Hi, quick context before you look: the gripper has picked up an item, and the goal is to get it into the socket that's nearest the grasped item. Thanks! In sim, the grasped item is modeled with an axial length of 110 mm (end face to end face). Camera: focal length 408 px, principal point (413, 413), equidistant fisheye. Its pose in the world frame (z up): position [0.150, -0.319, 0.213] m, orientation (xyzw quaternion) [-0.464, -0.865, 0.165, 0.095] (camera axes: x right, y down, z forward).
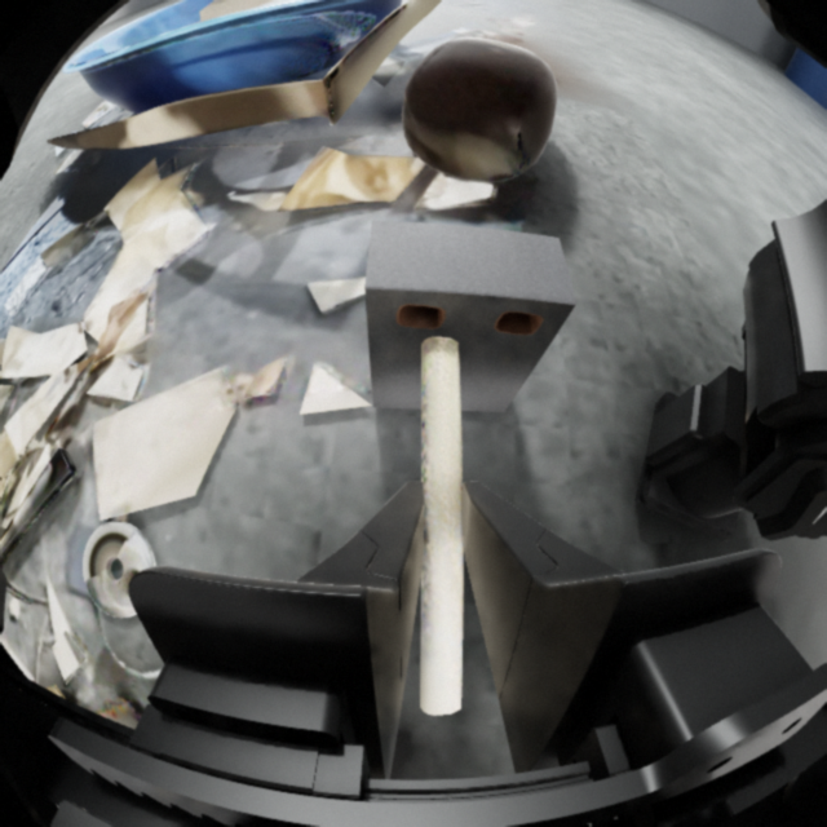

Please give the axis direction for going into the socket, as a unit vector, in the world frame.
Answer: [-0.84, -0.54, 0.00]

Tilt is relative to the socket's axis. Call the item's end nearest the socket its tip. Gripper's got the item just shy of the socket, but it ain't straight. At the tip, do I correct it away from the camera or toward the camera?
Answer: Away

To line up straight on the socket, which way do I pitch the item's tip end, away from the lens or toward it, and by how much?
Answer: Away from the lens, 6°

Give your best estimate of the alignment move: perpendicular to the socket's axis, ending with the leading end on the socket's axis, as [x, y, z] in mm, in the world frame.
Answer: [3.2, -5.0, 1.5]

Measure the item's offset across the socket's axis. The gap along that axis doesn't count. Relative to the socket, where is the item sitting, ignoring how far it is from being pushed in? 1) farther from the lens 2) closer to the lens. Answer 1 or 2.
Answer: 1

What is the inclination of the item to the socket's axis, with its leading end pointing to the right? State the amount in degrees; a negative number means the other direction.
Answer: 0

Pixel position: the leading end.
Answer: (439, 341)

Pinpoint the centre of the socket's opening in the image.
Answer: (420, 317)

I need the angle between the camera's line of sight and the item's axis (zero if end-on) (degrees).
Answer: 64

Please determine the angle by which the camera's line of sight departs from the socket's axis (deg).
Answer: 54

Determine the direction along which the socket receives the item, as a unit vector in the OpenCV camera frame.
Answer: [0.01, -0.93, 0.37]

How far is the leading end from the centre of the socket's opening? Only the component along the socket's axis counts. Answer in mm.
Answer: 8.1 mm

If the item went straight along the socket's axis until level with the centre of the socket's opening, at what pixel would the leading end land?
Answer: (439, 320)

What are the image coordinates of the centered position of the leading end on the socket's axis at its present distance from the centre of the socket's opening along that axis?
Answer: (420, 338)
